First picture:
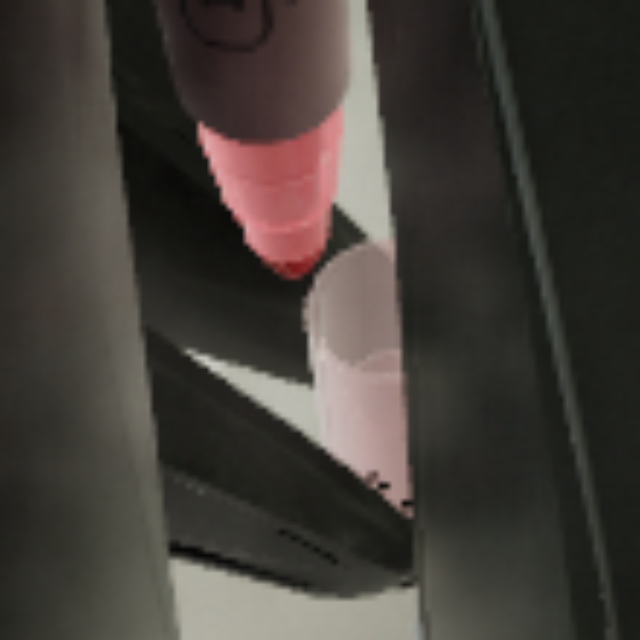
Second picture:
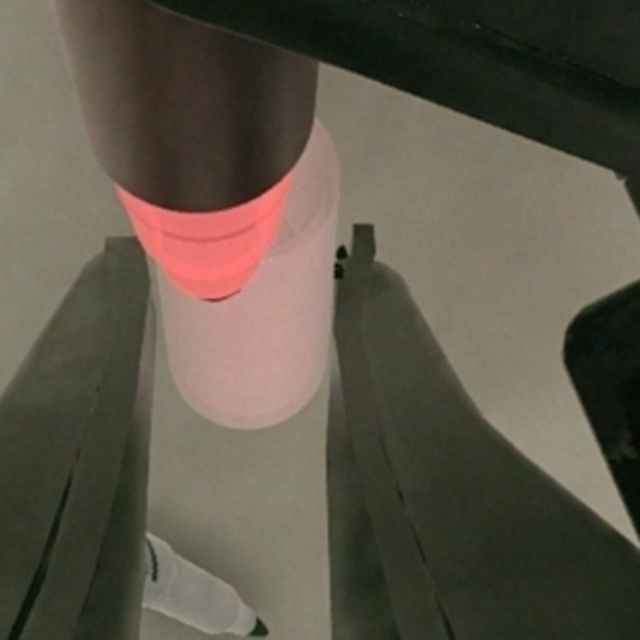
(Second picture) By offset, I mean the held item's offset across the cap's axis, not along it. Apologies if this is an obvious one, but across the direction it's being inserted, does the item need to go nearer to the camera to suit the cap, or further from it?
further
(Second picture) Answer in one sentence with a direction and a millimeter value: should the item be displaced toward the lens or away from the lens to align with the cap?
It should be displaced 7.8 mm away from the lens.
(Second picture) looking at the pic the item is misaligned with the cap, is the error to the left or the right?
to the left
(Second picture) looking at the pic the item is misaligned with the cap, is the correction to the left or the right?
to the right
